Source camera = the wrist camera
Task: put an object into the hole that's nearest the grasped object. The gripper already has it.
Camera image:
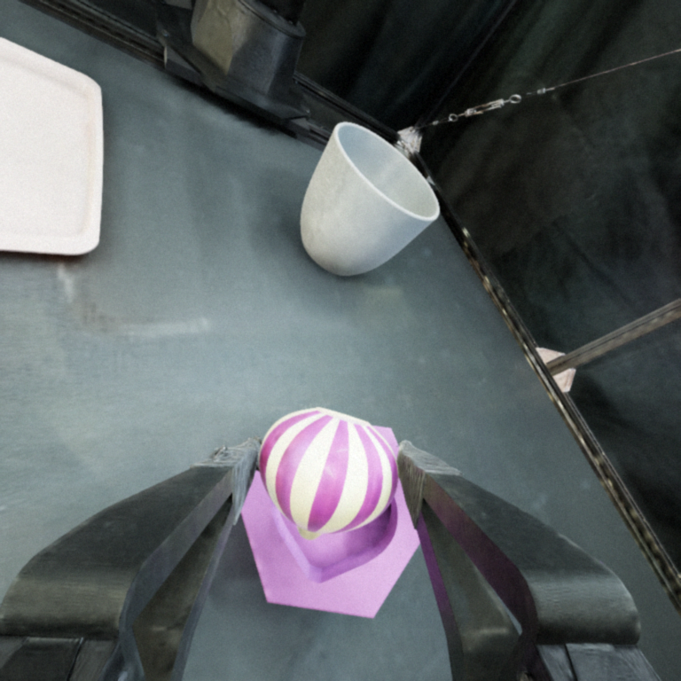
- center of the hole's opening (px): (333, 509)

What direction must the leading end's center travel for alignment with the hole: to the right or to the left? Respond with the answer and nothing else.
right

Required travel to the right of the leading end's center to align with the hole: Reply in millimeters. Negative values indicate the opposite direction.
2.6
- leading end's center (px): (327, 465)
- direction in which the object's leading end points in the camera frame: [-0.06, 0.09, 0.99]

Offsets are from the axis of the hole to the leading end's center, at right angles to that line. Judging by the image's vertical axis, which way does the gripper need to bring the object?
Down
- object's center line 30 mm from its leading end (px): (330, 491)

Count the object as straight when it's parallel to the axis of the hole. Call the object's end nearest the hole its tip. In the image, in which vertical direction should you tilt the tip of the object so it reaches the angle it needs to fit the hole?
Down

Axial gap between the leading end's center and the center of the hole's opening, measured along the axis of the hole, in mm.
Unclear from nearly end-on: probably 26 to 45 mm. A side view would settle it.
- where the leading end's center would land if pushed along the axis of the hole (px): (328, 460)

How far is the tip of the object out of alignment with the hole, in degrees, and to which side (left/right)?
2 degrees, left

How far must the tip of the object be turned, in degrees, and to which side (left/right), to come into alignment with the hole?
2 degrees, right
